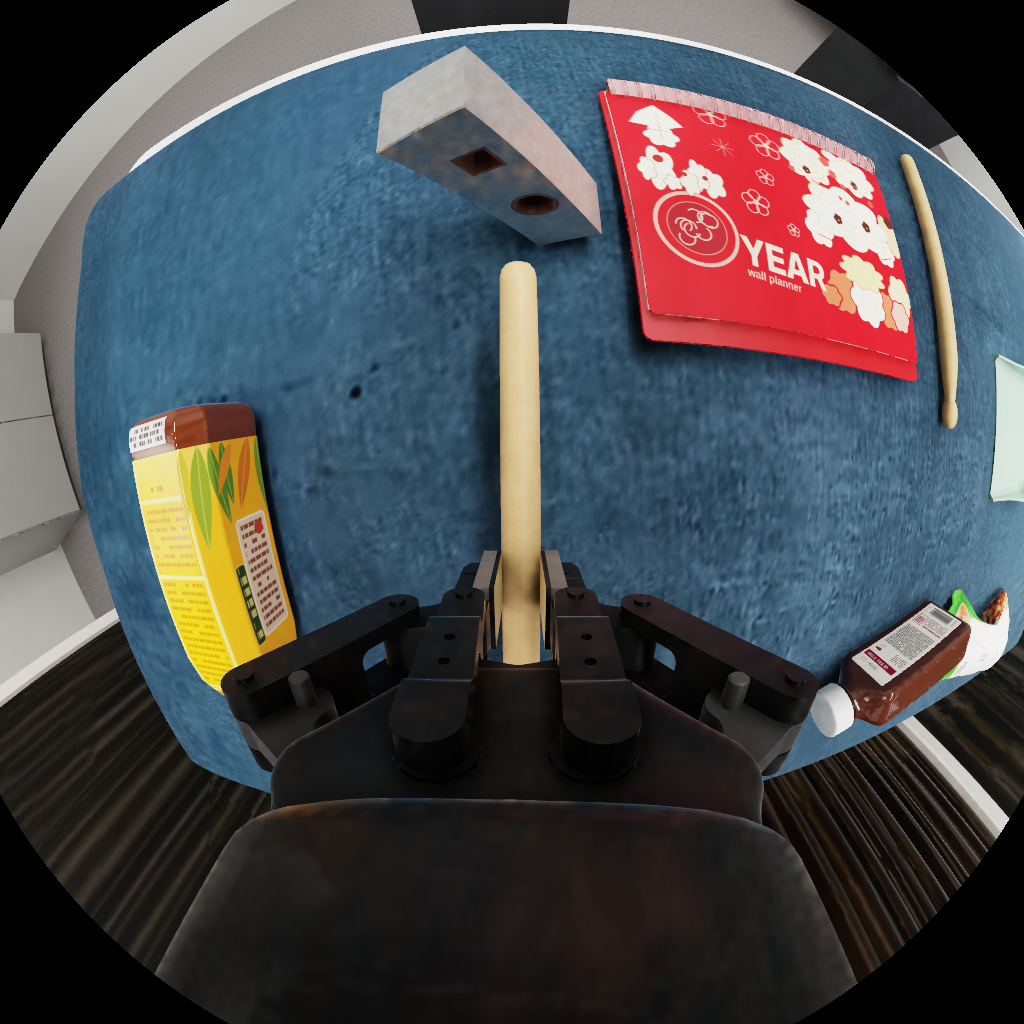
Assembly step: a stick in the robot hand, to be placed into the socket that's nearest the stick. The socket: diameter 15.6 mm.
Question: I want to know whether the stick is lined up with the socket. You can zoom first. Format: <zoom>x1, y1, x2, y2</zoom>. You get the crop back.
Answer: <zoom>420, 150, 700, 430</zoom>
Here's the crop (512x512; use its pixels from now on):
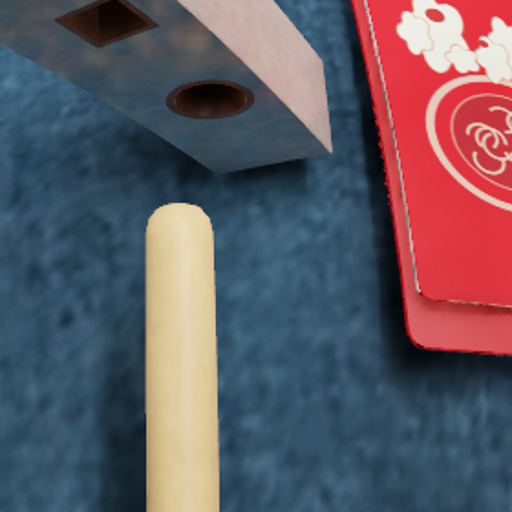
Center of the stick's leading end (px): [178, 206]
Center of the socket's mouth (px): [210, 100]
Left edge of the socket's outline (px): [174, 102]
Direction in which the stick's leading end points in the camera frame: [-0.01, -0.97, -0.24]
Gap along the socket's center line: 30.1 mm
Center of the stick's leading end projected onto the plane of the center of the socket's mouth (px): [172, 83]
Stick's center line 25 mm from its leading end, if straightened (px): [184, 323]

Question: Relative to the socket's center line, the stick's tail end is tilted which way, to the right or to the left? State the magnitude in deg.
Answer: 1.4° left

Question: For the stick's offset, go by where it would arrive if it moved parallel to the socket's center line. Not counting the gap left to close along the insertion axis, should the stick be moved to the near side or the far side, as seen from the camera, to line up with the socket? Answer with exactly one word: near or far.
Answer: far

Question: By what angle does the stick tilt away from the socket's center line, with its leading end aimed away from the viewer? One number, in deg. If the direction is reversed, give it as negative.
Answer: 0.5
